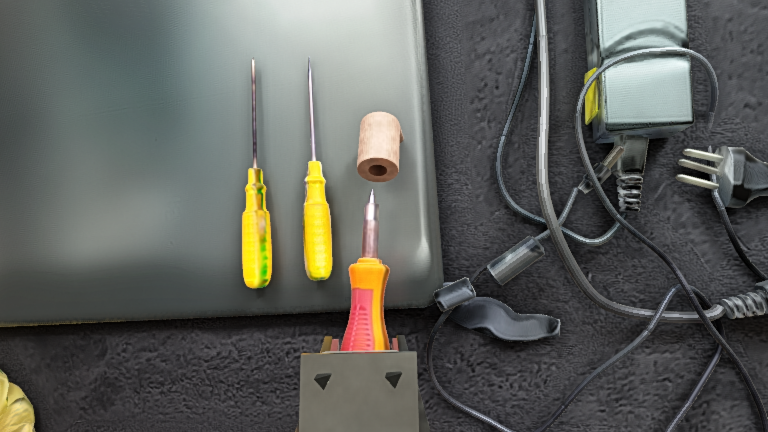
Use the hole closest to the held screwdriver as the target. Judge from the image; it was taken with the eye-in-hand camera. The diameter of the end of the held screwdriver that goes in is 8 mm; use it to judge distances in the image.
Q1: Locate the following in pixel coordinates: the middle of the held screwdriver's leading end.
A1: (372,189)
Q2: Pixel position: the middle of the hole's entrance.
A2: (377,170)
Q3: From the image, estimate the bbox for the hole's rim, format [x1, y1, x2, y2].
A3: [368, 164, 387, 176]
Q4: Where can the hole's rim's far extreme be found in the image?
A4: (377,176)
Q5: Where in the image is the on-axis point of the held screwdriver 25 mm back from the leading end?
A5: (370,239)
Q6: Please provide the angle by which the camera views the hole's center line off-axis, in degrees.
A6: 53
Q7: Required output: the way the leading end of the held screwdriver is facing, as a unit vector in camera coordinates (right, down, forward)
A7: [0.03, -0.98, 0.21]
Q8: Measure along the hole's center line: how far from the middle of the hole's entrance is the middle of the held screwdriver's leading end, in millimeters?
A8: 7.7 mm
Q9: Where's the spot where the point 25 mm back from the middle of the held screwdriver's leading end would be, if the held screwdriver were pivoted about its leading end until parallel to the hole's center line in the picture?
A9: (369,233)
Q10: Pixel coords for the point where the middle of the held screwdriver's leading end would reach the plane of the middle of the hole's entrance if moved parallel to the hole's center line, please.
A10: (373,176)
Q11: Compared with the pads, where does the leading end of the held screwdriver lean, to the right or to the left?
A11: Right
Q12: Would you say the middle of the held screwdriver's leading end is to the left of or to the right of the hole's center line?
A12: Left
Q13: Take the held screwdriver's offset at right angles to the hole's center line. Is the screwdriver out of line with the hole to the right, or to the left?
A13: left
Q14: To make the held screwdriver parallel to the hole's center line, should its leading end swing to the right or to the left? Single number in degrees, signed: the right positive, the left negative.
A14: 1
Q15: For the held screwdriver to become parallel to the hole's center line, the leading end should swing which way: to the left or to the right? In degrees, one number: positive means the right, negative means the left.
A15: 1
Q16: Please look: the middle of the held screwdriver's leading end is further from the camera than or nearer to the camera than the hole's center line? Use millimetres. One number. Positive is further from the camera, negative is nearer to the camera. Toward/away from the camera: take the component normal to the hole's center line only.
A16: 5.4
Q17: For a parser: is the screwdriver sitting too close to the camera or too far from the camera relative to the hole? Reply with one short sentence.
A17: It is too far from the camera.
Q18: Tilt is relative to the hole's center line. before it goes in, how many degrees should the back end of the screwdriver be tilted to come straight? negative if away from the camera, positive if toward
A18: +18°
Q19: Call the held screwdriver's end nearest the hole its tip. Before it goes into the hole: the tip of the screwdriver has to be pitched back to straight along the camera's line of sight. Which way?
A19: Away from the lens
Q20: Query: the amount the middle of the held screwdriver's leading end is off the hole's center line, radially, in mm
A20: 5.8
